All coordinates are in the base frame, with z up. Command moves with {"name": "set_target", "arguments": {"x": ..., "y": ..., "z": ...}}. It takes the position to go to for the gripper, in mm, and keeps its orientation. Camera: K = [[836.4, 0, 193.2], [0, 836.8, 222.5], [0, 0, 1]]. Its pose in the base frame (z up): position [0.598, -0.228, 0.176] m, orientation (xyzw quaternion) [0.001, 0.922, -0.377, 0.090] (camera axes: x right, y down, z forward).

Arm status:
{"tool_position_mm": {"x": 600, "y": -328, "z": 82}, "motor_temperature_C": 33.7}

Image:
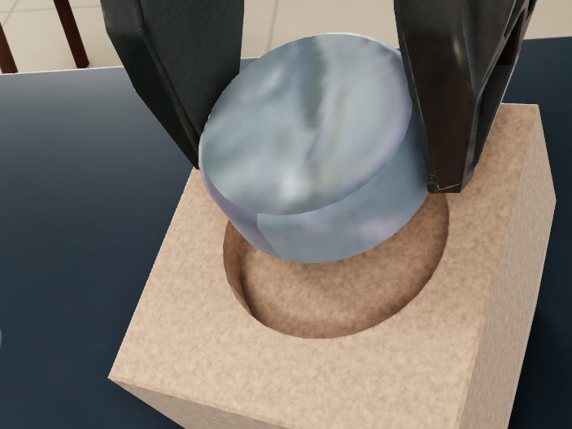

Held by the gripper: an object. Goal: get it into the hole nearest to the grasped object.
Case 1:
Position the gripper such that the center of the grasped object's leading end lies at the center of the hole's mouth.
{"name": "set_target", "arguments": {"x": 601, "y": -325, "z": 70}}
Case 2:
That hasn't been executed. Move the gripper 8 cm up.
{"name": "set_target", "arguments": {"x": 600, "y": -328, "z": 162}}
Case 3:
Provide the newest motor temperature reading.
33.7 C
